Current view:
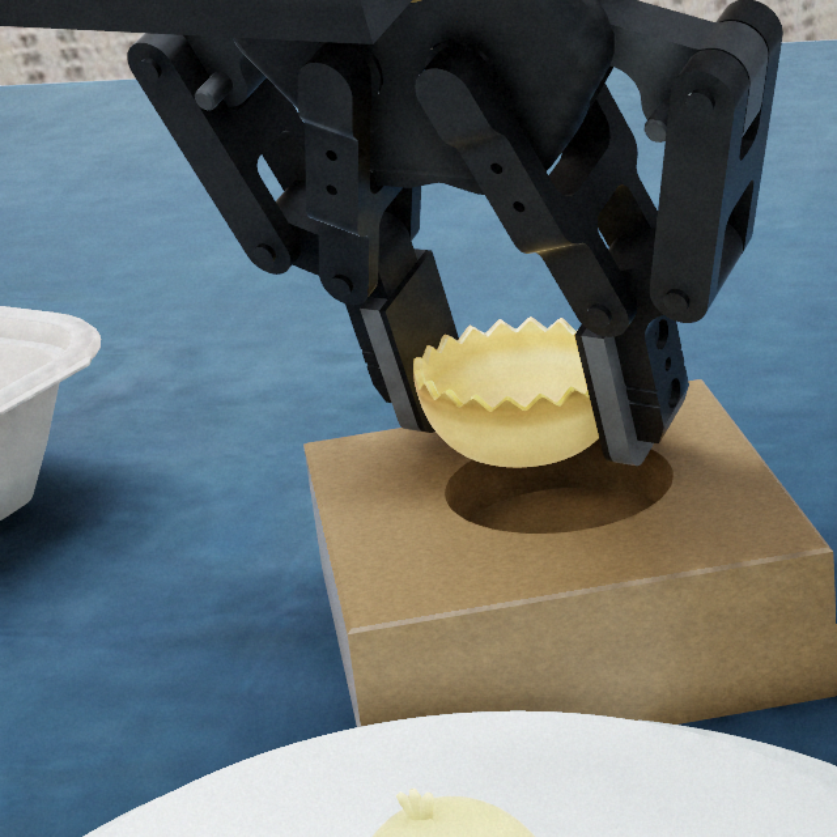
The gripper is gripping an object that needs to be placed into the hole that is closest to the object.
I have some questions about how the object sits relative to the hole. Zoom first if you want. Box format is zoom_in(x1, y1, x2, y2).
zoom_in(300, 250, 730, 680)
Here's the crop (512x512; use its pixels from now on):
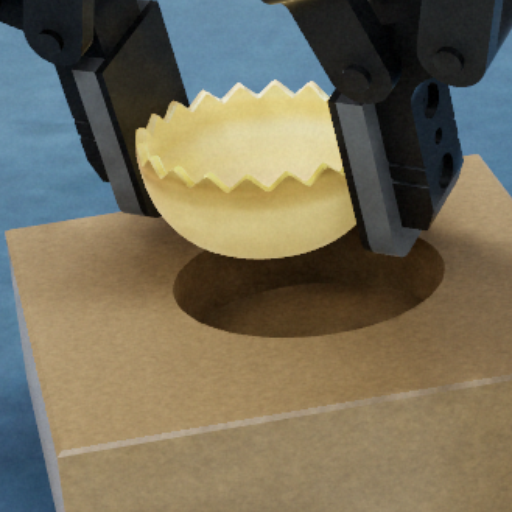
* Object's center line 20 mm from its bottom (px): (262, 133)

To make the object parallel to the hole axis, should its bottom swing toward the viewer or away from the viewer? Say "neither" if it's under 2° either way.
neither
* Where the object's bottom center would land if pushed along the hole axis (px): (271, 246)
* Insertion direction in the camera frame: [0.11, 0.92, 0.38]
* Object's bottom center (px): (269, 232)

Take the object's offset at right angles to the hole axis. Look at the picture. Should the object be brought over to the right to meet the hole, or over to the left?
right

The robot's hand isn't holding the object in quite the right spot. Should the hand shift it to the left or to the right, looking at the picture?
It should shift it to the right.
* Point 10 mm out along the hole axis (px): (303, 226)
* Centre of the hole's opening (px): (308, 276)

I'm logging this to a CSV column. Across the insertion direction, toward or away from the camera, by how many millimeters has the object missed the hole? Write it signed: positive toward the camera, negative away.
-15.0
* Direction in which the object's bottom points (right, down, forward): [0.09, 0.91, 0.40]
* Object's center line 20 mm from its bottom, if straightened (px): (259, 132)

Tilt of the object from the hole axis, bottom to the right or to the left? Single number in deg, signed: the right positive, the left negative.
-1
